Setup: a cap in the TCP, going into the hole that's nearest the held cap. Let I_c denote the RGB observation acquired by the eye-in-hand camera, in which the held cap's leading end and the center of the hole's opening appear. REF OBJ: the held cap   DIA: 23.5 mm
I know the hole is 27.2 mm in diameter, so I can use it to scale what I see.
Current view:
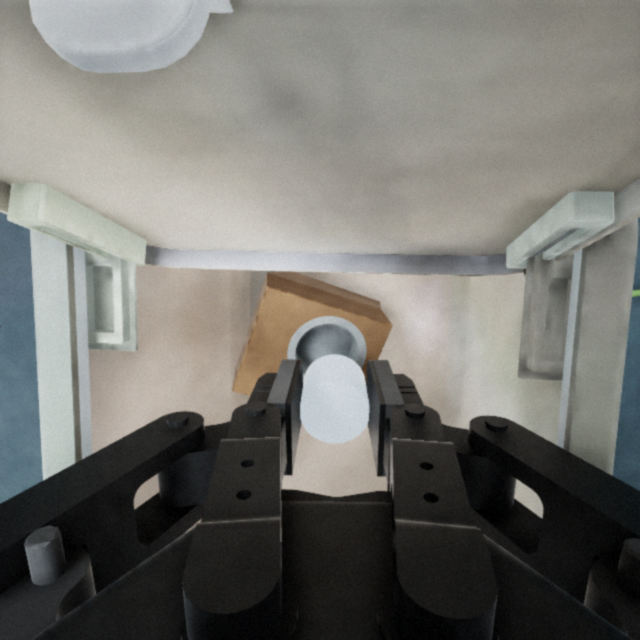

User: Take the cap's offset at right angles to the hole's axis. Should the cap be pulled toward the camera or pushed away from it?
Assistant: pulled
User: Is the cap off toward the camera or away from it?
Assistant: away
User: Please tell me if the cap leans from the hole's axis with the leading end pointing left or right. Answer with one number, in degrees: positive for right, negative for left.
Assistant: 6
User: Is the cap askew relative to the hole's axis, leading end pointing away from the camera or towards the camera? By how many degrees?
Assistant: Away, 5 deg
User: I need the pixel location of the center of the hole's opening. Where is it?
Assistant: (327, 353)
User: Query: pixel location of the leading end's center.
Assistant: (334, 383)
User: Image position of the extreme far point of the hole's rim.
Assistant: (335, 380)
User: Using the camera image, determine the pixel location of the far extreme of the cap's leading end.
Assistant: (341, 409)
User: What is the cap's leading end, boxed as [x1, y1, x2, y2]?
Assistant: [303, 354, 365, 410]
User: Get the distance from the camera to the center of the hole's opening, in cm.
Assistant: 19.2 cm
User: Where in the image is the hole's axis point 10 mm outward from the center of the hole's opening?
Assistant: (330, 363)
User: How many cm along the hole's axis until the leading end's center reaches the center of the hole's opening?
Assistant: 2.23 cm
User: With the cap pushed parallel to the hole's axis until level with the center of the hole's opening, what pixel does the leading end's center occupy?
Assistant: (327, 358)
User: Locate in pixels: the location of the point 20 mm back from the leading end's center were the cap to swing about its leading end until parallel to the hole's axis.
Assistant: (342, 410)
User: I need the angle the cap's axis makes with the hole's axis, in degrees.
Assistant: 8 deg
